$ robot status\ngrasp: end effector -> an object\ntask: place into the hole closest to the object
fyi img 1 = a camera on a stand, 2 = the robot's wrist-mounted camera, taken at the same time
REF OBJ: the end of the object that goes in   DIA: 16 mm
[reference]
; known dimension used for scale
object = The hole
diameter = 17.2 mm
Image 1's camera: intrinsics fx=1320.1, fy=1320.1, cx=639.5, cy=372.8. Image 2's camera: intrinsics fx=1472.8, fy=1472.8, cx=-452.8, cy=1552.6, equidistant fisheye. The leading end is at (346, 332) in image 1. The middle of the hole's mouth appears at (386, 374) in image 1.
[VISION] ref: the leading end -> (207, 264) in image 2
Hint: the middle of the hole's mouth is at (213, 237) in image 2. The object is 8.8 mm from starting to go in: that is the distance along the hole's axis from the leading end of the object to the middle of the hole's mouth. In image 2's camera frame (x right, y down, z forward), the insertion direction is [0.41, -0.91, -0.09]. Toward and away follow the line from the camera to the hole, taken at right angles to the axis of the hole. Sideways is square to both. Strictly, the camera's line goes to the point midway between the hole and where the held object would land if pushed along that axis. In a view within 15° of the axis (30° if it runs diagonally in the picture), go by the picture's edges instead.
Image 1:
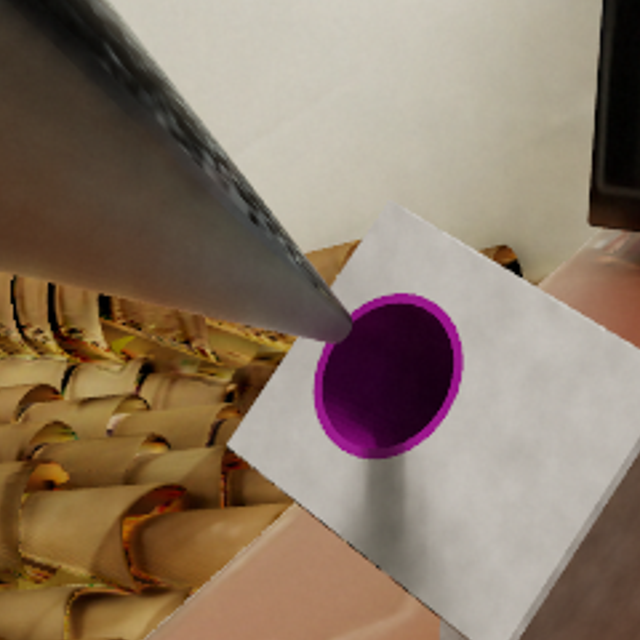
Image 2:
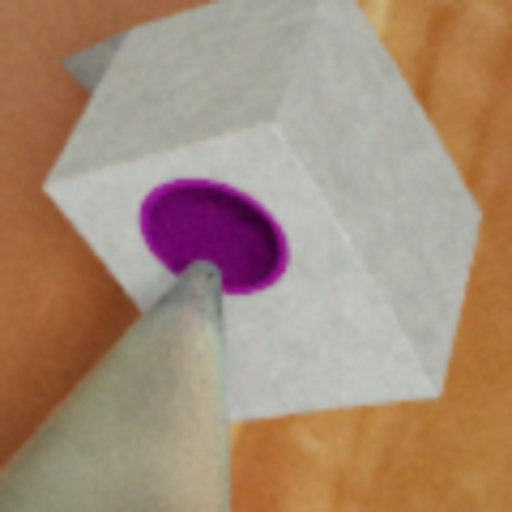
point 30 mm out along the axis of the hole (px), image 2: (159, 367)
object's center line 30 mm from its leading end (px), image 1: (160, 215)

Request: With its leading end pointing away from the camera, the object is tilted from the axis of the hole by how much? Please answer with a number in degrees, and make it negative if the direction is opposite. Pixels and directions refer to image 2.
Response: 1
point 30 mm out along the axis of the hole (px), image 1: (213, 282)
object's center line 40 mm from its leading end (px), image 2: (139, 454)
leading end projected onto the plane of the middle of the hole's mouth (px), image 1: (390, 357)

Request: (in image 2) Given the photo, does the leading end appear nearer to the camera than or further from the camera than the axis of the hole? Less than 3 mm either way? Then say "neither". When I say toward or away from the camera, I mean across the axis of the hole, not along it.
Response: neither

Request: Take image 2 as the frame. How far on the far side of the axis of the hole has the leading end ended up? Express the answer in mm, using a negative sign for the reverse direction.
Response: -2.0
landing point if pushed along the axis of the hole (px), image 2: (222, 229)

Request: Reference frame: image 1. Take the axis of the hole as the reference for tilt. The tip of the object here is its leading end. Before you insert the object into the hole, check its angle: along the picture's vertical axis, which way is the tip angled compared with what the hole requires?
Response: Down

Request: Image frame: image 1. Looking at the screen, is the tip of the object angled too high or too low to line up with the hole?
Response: Too low
